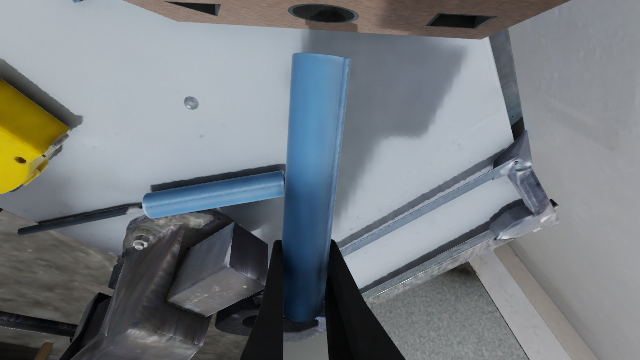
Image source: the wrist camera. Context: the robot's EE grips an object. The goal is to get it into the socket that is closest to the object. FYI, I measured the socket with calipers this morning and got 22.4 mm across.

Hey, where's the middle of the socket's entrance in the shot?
[323, 14]
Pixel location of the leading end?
[321, 57]
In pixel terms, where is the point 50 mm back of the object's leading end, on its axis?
[310, 186]
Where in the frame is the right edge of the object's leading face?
[351, 59]
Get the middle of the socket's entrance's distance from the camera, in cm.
11.7 cm
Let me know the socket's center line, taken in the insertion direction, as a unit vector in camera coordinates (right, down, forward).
[0.08, -0.95, -0.31]
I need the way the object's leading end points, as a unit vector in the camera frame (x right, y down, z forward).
[0.09, -0.95, -0.31]
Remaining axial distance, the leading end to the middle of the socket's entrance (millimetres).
14.4 mm
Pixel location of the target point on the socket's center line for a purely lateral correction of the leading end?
[320, 57]
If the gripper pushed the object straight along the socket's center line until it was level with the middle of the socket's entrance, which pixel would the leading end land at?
[325, 12]
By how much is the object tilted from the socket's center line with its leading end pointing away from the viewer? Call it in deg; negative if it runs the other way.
0
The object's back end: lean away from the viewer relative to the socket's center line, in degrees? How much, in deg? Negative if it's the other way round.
0
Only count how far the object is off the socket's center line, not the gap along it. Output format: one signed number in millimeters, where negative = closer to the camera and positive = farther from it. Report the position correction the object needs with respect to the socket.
3.1
